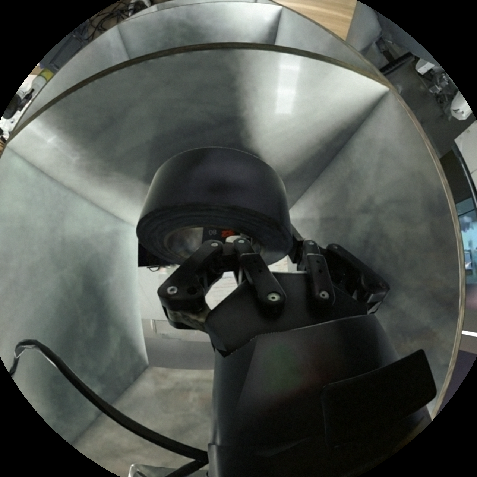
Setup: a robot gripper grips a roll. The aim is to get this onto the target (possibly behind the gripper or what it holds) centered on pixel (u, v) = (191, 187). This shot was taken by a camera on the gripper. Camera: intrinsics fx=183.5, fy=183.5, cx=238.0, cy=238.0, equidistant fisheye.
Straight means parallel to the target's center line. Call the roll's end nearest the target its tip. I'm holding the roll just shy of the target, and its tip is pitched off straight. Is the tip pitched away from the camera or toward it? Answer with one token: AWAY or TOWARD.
AWAY
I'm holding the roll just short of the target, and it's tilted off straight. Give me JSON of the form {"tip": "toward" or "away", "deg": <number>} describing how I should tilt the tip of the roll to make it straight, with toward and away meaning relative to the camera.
{"tip": "toward", "deg": 14.3}
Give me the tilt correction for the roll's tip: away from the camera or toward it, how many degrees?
Toward the camera, 14.3°
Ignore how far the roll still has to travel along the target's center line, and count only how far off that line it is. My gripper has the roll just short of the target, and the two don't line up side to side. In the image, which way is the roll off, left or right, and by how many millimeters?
Right, 27 mm
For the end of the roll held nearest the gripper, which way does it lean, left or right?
left
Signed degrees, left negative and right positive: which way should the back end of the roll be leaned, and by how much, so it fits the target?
+7.9°
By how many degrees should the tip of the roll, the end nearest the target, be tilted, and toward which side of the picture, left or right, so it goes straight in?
7.9° to the left
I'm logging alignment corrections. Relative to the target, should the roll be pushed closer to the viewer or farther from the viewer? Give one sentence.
It should be pushed farther from the viewer.
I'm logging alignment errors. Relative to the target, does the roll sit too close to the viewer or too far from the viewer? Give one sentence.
It sits too close to the viewer.
